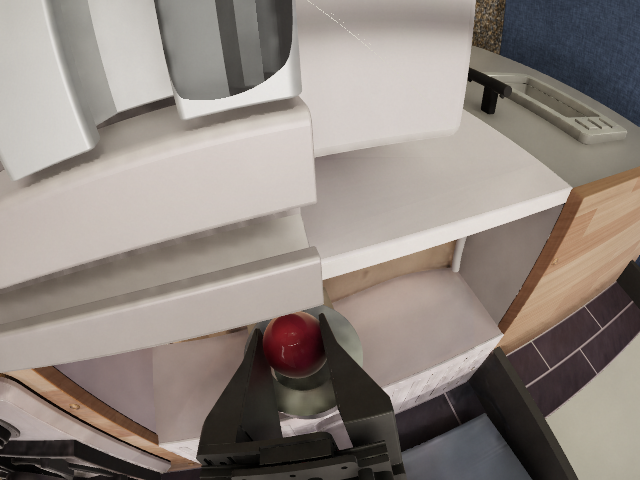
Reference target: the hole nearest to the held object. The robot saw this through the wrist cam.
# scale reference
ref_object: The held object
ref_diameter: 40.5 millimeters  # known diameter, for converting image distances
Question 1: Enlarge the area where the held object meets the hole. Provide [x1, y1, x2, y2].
[210, 240, 370, 400]
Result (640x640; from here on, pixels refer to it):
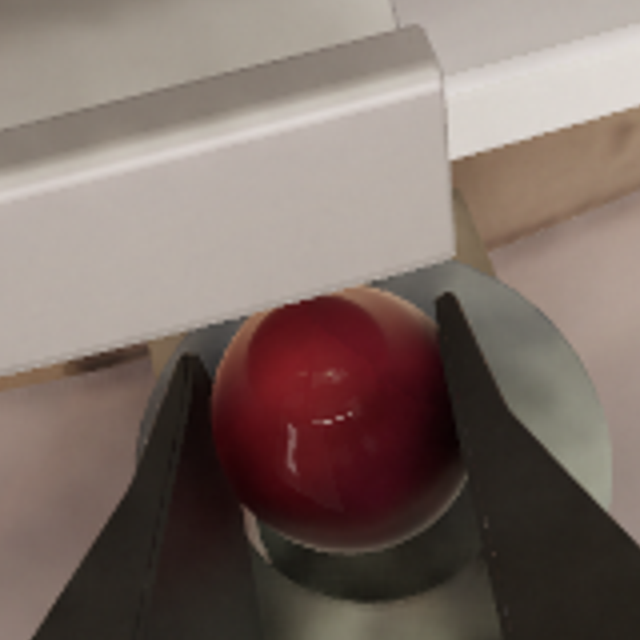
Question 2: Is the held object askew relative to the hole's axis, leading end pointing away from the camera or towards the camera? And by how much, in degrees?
0°
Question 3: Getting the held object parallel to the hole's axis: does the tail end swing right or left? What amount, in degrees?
Right, 2°
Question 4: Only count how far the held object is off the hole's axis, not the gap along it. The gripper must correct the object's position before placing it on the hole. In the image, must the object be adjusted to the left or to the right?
To the right
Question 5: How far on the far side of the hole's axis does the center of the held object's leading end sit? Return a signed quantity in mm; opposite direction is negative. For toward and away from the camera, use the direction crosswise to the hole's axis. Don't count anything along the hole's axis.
5.7
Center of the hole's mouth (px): (369, 464)
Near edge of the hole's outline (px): (415, 595)
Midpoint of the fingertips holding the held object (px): (328, 352)
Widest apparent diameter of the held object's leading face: 253 px
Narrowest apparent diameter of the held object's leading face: 238 px
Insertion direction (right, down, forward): [0.03, 0.56, 0.83]
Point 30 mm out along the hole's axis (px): (352, 411)
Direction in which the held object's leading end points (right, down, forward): [0.06, 0.55, 0.83]
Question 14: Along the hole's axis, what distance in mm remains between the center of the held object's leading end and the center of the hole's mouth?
Hard to tell from nearly end-on: about 0 to 5 mm. A look from the side would help.
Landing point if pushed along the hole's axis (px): (351, 433)
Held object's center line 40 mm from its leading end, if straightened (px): (322, 349)
